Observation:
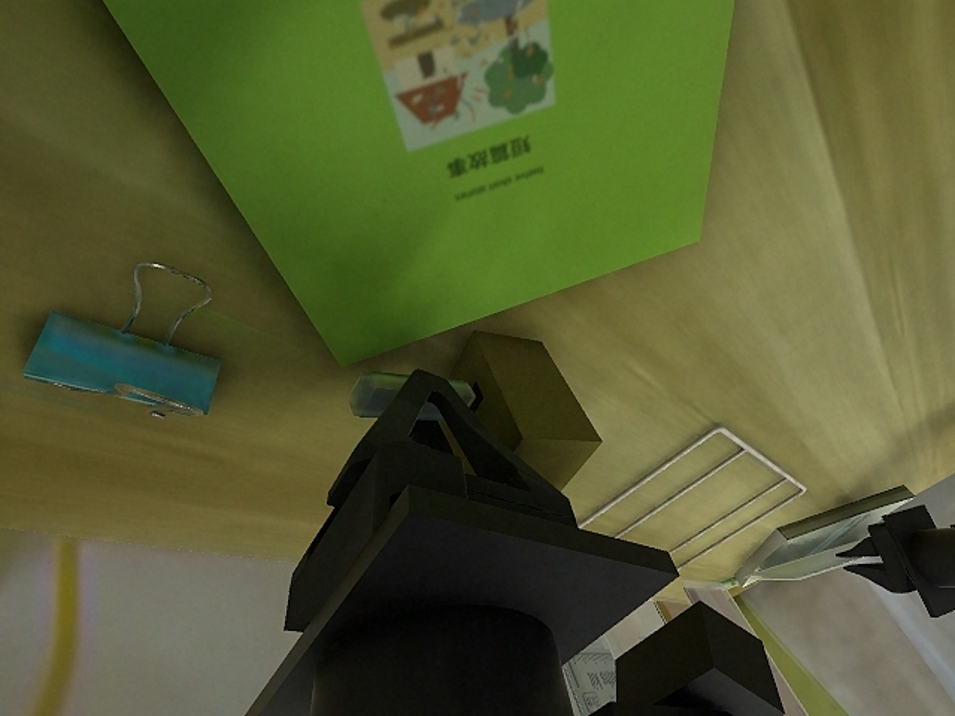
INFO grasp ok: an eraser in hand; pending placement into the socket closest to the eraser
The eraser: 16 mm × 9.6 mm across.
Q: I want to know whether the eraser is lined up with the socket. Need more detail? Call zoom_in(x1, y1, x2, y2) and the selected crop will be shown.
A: zoom_in(290, 300, 510, 520)
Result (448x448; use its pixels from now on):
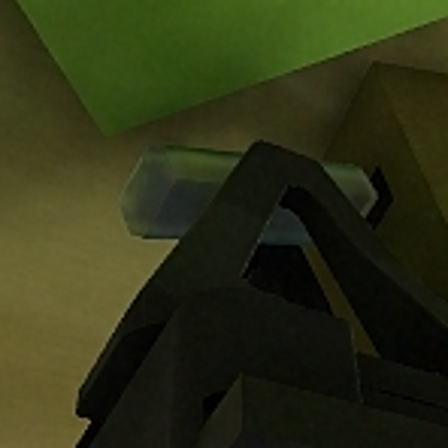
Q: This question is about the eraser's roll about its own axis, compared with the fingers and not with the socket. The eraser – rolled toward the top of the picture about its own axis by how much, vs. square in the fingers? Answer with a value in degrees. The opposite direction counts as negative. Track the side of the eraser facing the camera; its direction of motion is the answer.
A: 1
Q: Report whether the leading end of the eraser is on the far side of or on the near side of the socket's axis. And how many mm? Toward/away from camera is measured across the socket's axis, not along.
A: far side, 1.5 mm
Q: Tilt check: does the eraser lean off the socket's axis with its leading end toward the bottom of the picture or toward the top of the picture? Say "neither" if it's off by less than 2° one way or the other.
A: neither
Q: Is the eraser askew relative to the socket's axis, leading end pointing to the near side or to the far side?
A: far side
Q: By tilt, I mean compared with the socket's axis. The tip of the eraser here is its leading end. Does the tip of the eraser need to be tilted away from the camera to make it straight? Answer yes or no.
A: no
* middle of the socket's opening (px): (370, 208)
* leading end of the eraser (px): (355, 206)
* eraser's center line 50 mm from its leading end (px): (139, 190)
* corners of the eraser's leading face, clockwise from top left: (363, 166), (381, 196), (347, 246), (330, 216)
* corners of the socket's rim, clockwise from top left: (378, 163), (393, 198), (361, 253), (348, 217)
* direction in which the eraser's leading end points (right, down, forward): [0.76, 0.12, 0.64]
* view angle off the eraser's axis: 51°
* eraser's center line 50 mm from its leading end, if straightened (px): (121, 187)
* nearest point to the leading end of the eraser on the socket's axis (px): (358, 207)
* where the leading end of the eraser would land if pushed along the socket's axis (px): (366, 207)
